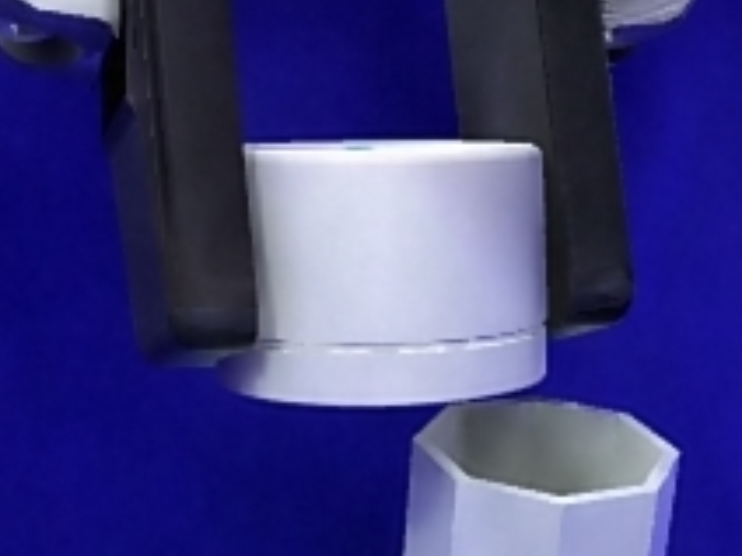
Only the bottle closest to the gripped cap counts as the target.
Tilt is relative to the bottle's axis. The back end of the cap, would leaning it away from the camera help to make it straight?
No
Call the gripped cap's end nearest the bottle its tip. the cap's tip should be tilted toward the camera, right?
no
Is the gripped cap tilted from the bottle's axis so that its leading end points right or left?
Right
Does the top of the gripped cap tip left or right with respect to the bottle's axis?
Left
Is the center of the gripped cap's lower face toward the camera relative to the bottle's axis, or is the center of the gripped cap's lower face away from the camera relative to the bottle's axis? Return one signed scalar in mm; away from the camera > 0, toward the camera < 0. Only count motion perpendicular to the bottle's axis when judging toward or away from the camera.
0.8
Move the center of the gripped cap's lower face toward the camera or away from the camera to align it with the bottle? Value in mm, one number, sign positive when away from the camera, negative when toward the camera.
-0.8
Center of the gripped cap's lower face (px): (384, 375)
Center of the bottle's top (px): (548, 445)
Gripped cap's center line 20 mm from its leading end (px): (378, 154)
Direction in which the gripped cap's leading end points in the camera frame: [0.00, 0.99, 0.17]
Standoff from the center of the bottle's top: 5.3 mm
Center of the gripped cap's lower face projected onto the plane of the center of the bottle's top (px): (380, 428)
